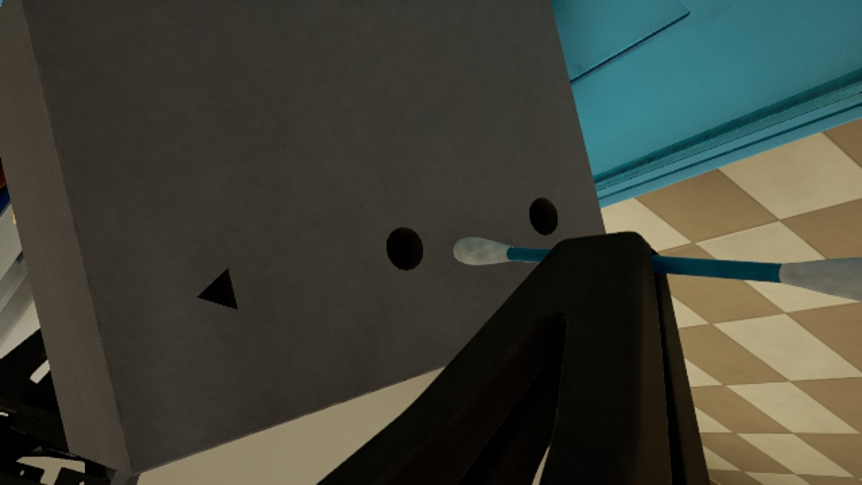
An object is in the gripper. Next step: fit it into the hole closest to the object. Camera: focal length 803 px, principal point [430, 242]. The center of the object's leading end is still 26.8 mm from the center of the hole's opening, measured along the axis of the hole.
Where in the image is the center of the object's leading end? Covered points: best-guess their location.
[457, 249]
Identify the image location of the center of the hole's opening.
[405, 248]
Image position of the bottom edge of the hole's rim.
[410, 270]
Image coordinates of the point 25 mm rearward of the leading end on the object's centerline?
[558, 257]
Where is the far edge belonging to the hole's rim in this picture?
[422, 244]
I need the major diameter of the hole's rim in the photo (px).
44 px
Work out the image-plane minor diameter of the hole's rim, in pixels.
36 px
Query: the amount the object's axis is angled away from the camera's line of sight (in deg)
37.7°
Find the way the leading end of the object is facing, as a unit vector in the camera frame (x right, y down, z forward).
[-0.58, -0.04, 0.81]
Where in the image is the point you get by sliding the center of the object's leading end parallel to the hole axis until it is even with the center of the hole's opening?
[380, 267]
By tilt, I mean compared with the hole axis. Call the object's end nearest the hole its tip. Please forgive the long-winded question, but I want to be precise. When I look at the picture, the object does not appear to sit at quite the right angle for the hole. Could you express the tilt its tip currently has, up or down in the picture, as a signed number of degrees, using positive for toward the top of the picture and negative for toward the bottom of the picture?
+10.2°
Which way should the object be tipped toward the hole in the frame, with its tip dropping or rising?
dropping
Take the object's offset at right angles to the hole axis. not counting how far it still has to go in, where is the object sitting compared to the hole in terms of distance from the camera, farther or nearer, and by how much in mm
nearer, 7 mm
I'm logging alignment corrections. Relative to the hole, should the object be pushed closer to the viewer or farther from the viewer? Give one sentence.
It should be pushed farther from the viewer.
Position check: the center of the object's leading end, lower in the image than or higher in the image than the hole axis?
lower
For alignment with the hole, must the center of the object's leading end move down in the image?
no
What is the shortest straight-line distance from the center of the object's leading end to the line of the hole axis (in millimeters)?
7 mm
